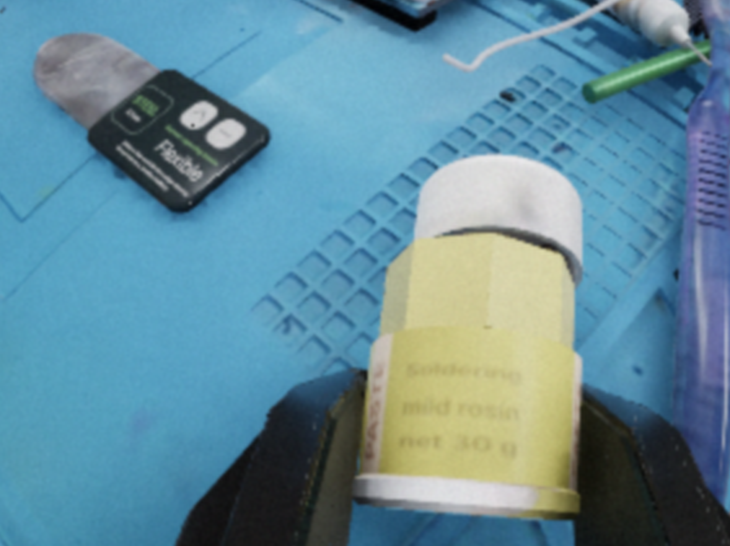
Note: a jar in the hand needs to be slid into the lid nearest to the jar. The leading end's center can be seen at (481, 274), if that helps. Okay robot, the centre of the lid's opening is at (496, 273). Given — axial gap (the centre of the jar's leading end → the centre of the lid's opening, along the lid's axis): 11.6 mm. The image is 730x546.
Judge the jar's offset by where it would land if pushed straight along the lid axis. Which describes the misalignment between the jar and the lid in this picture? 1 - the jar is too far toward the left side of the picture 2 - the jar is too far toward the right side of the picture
1
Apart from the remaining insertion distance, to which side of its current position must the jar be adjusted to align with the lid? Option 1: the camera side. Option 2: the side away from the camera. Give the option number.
2
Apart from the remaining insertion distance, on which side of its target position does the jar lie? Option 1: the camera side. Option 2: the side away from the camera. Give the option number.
1
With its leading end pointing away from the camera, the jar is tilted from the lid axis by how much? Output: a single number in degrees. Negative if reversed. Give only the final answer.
-6
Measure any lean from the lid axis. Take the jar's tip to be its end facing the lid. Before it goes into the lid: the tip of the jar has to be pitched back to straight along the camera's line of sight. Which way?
Away from the lens
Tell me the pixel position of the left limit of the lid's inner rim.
(416, 269)
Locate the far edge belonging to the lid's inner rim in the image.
(493, 308)
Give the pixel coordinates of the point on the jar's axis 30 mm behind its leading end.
(468, 460)
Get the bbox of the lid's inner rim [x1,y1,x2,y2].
[417, 230, 576, 308]
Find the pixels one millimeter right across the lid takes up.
5.0
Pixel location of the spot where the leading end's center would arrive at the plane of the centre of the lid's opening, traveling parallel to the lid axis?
(485, 216)
